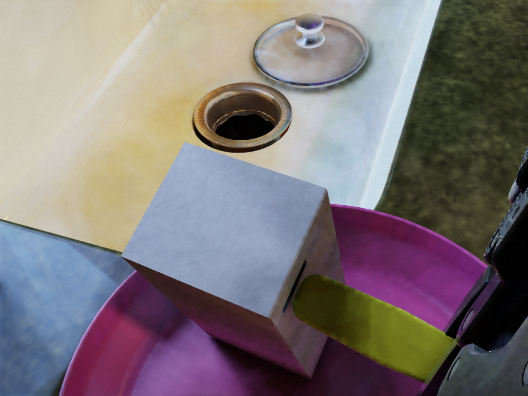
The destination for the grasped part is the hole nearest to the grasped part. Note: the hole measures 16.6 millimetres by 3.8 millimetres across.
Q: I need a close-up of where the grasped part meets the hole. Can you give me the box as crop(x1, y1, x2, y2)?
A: crop(200, 106, 490, 396)
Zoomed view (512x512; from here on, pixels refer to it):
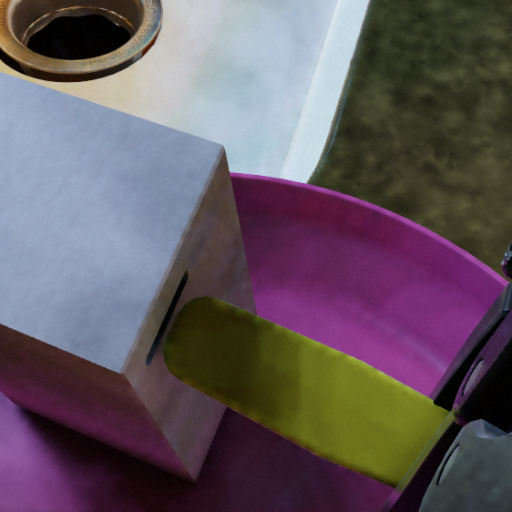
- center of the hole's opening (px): (167, 317)
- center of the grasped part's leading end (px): (171, 325)
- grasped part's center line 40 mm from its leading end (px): (407, 443)
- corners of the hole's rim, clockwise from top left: (186, 268), (189, 276), (148, 368), (144, 361)
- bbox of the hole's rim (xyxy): [144, 268, 189, 368]
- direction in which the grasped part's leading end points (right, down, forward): [-0.88, -0.40, 0.26]
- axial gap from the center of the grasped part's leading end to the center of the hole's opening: 0.8 mm
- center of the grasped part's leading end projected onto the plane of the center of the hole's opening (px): (167, 323)
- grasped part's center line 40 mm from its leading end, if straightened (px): (416, 422)
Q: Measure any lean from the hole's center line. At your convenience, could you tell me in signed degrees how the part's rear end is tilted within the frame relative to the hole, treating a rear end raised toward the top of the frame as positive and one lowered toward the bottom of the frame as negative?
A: -5°
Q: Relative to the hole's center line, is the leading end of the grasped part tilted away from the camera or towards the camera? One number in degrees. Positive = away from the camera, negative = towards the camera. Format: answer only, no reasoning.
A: -5
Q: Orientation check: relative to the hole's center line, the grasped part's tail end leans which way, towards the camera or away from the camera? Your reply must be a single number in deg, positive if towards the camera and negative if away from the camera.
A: -5
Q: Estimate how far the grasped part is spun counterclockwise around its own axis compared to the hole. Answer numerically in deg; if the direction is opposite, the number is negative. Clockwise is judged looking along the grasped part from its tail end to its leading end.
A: 8
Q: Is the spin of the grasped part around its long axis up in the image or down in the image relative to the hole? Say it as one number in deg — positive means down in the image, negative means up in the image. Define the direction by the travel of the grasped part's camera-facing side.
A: 8
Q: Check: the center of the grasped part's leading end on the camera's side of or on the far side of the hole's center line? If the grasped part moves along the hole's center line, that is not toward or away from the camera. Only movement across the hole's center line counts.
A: far side
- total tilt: 7 deg
